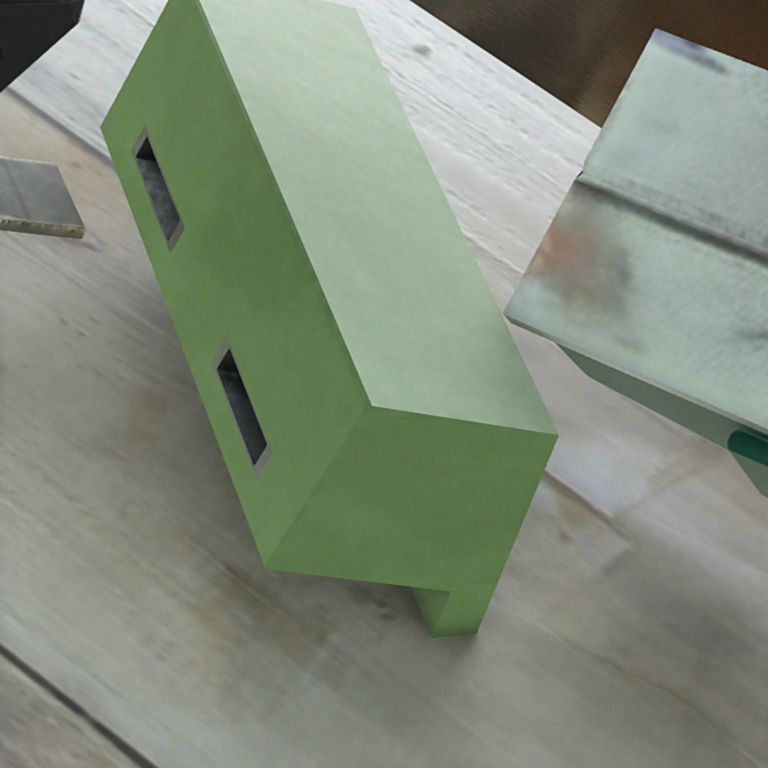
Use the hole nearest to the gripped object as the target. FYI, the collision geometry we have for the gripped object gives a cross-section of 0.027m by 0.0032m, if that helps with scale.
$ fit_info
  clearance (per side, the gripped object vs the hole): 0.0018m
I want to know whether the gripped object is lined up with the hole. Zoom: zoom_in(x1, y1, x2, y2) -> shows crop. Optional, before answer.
zoom_in(10, 40, 260, 290)
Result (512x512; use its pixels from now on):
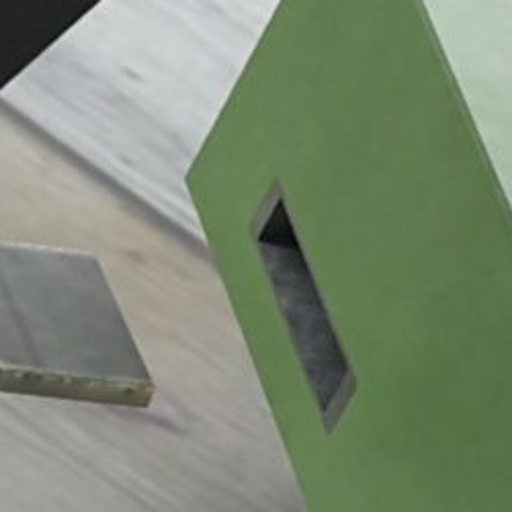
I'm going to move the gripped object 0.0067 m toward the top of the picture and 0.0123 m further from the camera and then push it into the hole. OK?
No. That move goes the wrong way. Tilt the gripped object's tail end 3° toward the top of the picture and 3° nearer to the camera, pivoting on its leading end. Twist it 6° clockwise, as seen from its tail end. Move the gripped object 0.0067 m toward the top of the picture and 0.0123 m nearer to the camera. Then push it straight in.
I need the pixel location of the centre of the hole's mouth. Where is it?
(301, 304)
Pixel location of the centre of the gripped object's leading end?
(121, 329)
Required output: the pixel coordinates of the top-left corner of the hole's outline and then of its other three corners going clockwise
(280, 195), (348, 370), (323, 414), (256, 239)
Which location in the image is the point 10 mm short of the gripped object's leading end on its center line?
(40, 320)
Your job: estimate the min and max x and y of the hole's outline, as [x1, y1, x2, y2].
[256, 195, 348, 414]
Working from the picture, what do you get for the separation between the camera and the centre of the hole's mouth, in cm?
73.5 cm
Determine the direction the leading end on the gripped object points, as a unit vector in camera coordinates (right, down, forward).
[0.87, 0.08, 0.48]
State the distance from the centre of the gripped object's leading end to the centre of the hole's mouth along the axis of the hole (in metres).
0.0159
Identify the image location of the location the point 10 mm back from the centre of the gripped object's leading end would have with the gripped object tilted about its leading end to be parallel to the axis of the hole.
(43, 315)
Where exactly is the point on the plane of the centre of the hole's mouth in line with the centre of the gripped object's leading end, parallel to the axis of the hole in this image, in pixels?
(243, 352)
